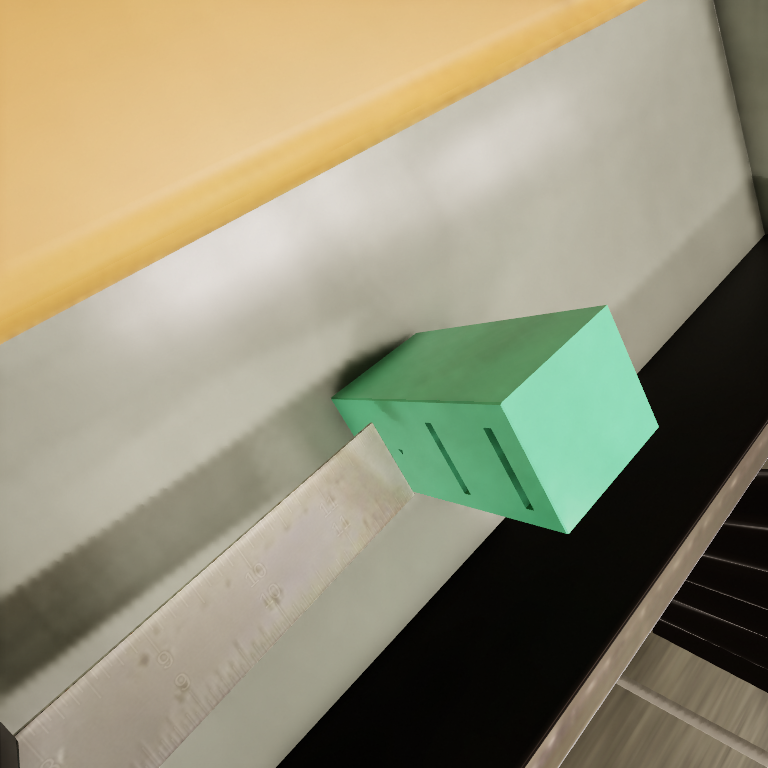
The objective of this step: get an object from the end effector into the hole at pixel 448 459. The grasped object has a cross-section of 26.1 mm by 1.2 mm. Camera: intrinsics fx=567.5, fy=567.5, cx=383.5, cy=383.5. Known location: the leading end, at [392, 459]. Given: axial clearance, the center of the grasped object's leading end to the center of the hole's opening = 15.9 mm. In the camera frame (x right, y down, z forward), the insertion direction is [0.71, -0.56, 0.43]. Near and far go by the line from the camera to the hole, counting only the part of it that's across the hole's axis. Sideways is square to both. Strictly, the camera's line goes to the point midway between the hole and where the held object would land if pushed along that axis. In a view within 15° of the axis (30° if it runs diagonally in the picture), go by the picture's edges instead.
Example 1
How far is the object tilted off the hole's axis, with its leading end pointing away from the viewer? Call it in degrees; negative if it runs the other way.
10
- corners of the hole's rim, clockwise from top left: [424, 422], [430, 422], [471, 495], [464, 493]
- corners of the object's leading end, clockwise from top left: [370, 422], [372, 422], [415, 494], [412, 494]
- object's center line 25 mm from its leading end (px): [335, 514]
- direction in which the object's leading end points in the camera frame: [0.63, -0.52, 0.58]
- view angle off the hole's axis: 64°
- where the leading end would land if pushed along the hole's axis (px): [429, 427]
